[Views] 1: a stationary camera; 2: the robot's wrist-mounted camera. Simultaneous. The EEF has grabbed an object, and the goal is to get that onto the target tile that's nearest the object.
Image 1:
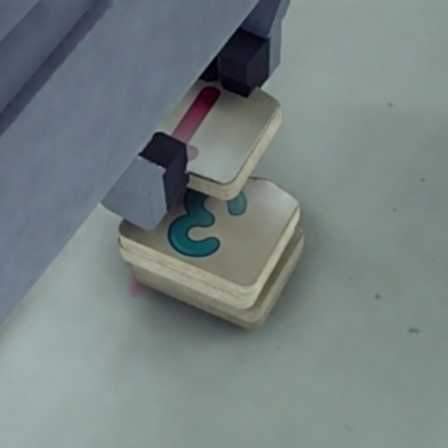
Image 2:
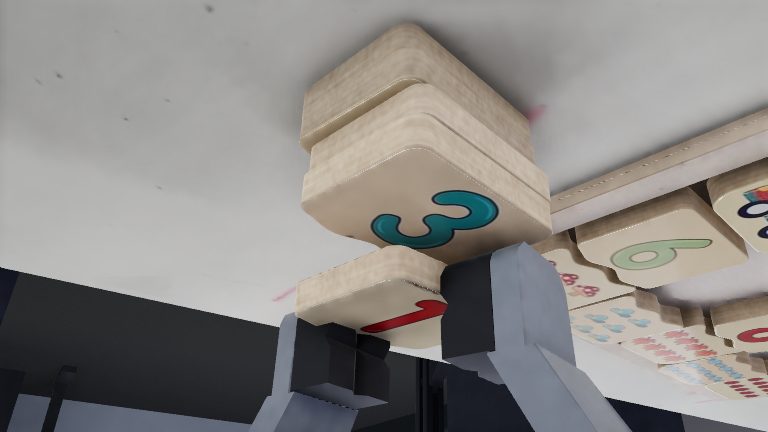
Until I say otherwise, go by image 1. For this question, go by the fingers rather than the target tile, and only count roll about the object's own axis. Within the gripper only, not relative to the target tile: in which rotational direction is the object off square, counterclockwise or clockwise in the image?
Counterclockwise
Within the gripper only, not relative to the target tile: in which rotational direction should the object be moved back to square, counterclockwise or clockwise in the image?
Clockwise
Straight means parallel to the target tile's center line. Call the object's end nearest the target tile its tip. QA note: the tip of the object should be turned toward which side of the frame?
Left
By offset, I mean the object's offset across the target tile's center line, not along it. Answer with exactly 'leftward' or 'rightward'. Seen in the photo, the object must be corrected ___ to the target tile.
rightward
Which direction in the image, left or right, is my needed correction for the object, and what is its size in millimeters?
Right, 2 mm
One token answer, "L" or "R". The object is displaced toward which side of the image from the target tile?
L
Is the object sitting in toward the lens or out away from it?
out
